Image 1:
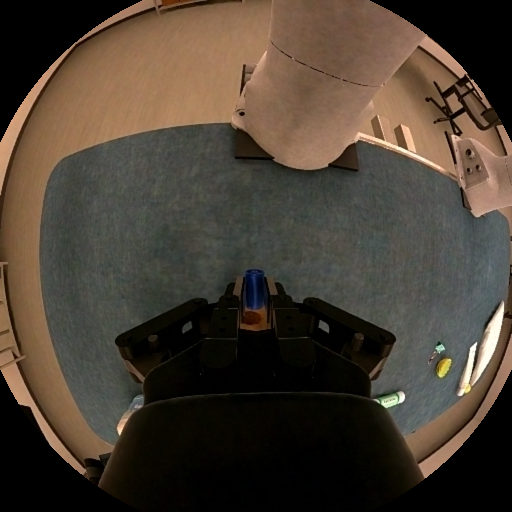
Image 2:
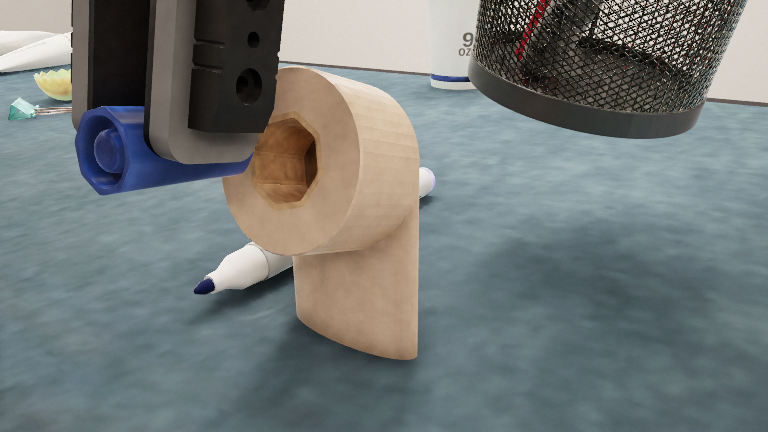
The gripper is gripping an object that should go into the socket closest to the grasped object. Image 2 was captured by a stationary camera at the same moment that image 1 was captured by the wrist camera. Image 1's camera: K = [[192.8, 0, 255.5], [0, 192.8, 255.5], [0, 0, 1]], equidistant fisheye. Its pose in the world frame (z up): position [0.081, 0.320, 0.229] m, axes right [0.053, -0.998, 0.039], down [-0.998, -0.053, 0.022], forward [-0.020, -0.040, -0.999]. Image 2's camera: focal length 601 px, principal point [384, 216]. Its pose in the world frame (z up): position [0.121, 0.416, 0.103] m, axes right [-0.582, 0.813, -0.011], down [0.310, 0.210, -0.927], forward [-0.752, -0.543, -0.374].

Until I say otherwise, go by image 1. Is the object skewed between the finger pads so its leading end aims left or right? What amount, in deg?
0°
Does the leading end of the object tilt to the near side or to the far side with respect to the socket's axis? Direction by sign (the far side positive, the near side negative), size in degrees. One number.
-8
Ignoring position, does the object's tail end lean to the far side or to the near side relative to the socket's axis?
Far side
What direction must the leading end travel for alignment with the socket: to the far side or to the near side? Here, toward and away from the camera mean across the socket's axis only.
Far side
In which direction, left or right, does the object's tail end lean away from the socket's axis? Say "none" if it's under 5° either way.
none
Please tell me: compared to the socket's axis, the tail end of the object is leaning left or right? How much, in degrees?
4° left
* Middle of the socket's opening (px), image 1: [250, 317]
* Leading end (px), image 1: [254, 306]
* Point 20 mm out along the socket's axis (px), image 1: [251, 299]
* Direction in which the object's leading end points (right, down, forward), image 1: [0.00, 0.98, 0.19]
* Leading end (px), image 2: [229, 142]
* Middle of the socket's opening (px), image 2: [284, 161]
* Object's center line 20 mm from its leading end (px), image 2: [153, 148]
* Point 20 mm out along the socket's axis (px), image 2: [219, 155]
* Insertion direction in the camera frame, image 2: [0.56, -0.01, 0.83]
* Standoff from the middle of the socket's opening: 15 mm
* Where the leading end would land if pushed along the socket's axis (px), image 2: [276, 147]
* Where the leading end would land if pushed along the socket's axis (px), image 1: [253, 319]
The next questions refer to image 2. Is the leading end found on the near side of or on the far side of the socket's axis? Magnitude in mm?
3 mm to the far side
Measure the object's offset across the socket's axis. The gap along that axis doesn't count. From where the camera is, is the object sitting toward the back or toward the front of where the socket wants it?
back
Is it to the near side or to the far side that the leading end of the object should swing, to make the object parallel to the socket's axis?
Near side
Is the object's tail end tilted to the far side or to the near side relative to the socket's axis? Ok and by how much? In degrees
3° to the near side
